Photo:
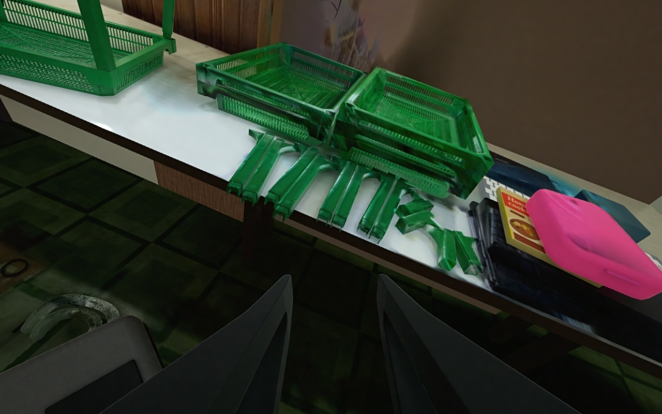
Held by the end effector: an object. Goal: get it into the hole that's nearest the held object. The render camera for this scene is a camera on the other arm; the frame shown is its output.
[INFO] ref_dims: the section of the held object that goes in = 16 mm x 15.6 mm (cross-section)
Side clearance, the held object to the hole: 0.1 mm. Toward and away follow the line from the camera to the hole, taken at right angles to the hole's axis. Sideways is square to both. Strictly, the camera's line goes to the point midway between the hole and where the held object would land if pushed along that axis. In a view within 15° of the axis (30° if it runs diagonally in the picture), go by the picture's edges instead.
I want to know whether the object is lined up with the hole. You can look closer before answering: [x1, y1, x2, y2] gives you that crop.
[110, 0, 210, 100]
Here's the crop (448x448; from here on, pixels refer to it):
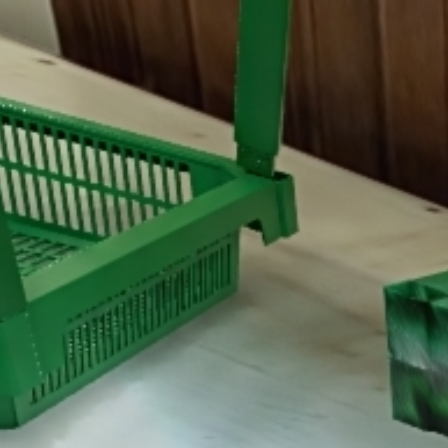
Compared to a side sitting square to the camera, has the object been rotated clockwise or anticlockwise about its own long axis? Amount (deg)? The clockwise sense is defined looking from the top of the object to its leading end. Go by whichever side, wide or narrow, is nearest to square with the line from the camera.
Hard to tell from this view: probably between 30° clockwise and 0°. A closer look or another angle would help.
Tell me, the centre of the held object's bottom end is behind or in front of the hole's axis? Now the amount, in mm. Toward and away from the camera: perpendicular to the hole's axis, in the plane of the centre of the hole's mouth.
Hard to tell from this view: somewhere between 5 mm in front and 12 mm behind. I'd look again from closer, or from another side.
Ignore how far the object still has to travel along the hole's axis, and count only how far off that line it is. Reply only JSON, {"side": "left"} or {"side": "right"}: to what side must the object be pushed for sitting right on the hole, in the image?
{"side": "right"}
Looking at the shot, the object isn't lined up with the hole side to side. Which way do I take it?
Right
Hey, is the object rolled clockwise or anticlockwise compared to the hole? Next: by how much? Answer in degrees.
Unclear from this view: probably between 5° clockwise and 24° anticlockwise. A closer look or another angle would help.
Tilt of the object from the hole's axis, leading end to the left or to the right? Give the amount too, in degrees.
10° left
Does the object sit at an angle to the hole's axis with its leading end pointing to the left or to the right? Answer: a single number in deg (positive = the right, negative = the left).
-10
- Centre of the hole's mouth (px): [267, 173]
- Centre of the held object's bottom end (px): [255, 167]
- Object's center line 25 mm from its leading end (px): [259, 113]
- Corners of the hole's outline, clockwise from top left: [243, 171], [256, 165], [291, 174], [278, 181]
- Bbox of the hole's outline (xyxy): [243, 165, 291, 181]
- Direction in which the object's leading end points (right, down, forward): [-0.43, 0.68, 0.59]
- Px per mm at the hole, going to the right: 2.3
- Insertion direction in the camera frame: [-0.25, 0.72, 0.64]
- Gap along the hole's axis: 2 mm
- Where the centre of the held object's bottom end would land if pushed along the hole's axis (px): [256, 171]
